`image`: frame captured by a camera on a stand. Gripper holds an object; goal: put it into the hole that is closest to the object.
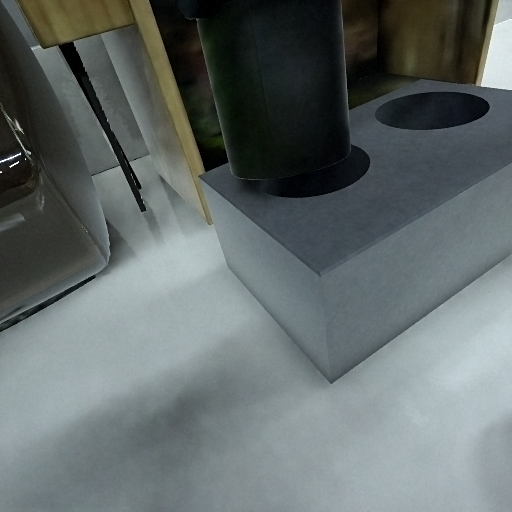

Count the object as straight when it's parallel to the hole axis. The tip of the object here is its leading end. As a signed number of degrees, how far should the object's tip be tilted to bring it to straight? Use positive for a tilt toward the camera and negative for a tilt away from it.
-12.4°

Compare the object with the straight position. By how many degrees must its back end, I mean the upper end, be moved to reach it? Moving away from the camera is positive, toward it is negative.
-12.4°

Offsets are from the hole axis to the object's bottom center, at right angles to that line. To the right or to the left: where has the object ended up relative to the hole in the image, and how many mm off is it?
To the left, 6.7 mm

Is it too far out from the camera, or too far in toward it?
Too far in toward the camera, 9.8 mm.

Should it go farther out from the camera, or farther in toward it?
Farther out from the camera, 9.8 mm.

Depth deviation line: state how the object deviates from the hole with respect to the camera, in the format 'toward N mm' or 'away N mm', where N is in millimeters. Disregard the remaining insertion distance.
toward 9.8 mm
